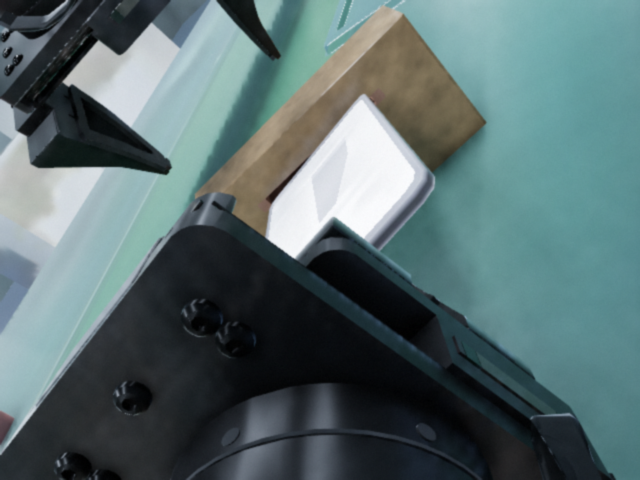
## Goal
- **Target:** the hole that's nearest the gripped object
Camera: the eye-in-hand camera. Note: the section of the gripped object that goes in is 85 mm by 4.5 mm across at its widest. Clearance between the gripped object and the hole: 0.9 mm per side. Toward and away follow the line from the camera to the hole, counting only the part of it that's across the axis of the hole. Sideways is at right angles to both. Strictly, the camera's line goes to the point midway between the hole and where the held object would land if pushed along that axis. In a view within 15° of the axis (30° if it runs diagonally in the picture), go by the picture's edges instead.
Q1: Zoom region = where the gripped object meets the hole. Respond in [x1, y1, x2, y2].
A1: [200, 20, 500, 320]
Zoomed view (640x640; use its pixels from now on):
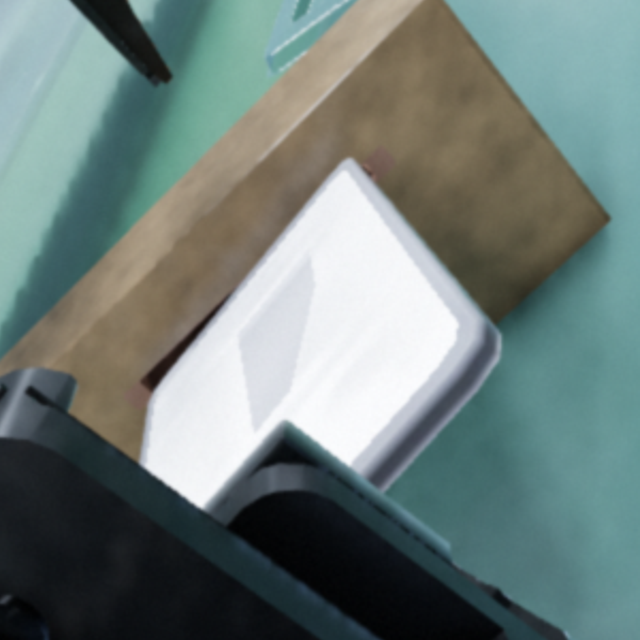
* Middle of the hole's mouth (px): (256, 282)
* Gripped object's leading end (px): (251, 282)
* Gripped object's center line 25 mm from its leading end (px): (254, 306)
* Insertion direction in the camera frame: [-0.22, -0.48, 0.85]
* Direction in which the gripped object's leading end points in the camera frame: [-0.03, -0.37, 0.93]
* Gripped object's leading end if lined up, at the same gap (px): (263, 293)
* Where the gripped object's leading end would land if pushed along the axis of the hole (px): (245, 272)

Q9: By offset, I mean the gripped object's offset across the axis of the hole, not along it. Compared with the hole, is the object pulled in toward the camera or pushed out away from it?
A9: Pulled in

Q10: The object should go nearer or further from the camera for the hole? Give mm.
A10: Further, 4.4 mm.

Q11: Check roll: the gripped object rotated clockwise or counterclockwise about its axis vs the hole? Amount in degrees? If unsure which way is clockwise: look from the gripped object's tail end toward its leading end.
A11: 7° counterclockwise

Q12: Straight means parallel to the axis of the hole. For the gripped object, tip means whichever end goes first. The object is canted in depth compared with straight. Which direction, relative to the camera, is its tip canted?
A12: Away from the camera
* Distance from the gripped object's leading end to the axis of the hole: 4.6 mm
